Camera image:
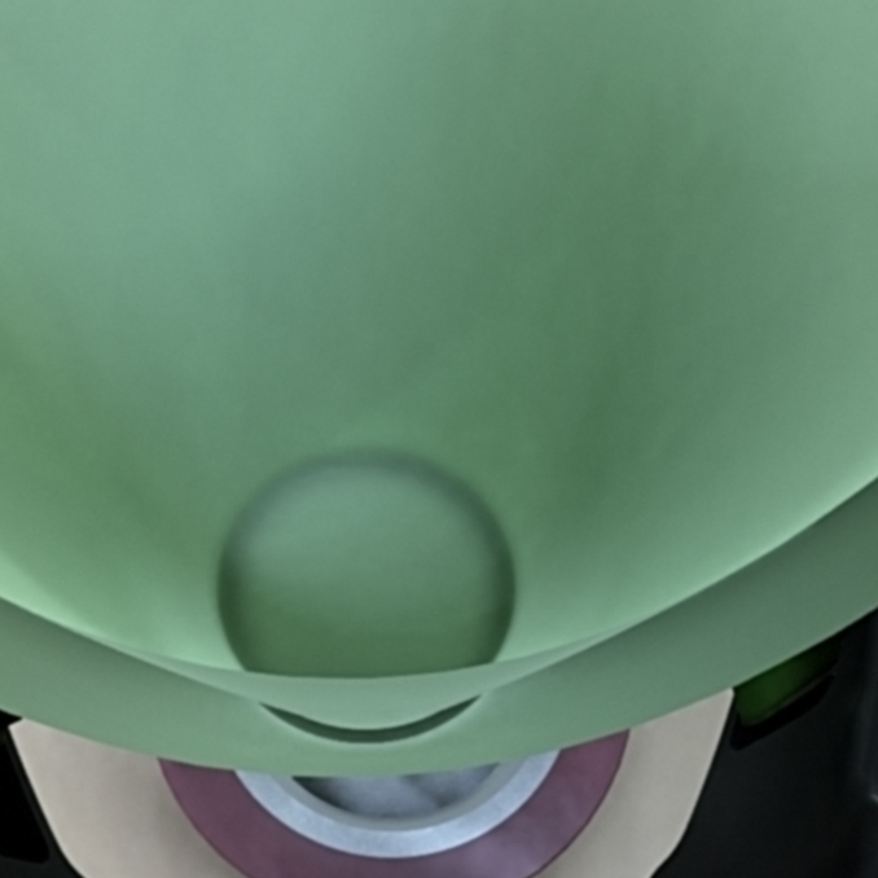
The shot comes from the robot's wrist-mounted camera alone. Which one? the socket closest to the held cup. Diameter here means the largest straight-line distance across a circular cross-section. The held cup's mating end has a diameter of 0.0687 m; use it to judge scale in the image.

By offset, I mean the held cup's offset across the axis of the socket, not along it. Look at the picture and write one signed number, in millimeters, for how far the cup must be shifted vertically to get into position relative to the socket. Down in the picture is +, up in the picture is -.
+16.5 mm
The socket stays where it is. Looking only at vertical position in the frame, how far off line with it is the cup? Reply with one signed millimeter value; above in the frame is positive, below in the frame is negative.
+16.5 mm
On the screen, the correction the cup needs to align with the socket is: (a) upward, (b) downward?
(b) downward
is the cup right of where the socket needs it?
no
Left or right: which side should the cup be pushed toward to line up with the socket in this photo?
right
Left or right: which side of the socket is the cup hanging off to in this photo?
left
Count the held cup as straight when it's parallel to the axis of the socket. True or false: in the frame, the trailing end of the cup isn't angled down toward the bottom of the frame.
True
